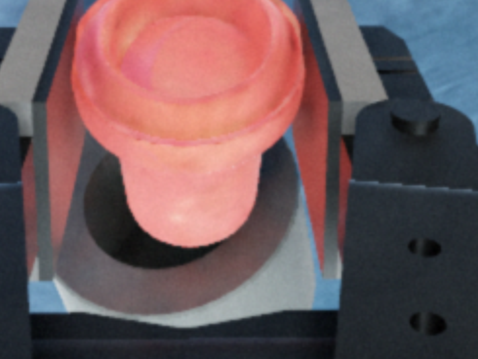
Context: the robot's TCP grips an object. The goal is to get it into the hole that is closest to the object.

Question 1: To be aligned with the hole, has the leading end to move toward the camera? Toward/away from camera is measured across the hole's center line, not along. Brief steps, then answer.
Leading end at (191, 196), hole at (166, 192)
Gap along the axis ≈ 3.2 mm
Pushed straight in, it lands at (195, 208)
Its miss has a component of 24.6 px toward the camera
Scale that way ≈ 5.51 px/mm
Offset = 24.6 / 5.51 = 4.5 mm
=> no
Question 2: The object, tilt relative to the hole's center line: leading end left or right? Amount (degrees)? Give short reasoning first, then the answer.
Leading end at (191, 196)
30 mm back along its center line: (188, 60)
If it were straight, that would be at (154, 63)
The difference has a component of 33.4 px right
At about 7.61 px/mm, that's 33.4 / 7.61 = 4.4 mm
Its tail end leans asin(4.4 / 30) = 8° that way, so its leading end points left
=> left, 8°
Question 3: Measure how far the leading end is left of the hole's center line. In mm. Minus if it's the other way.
-3.5
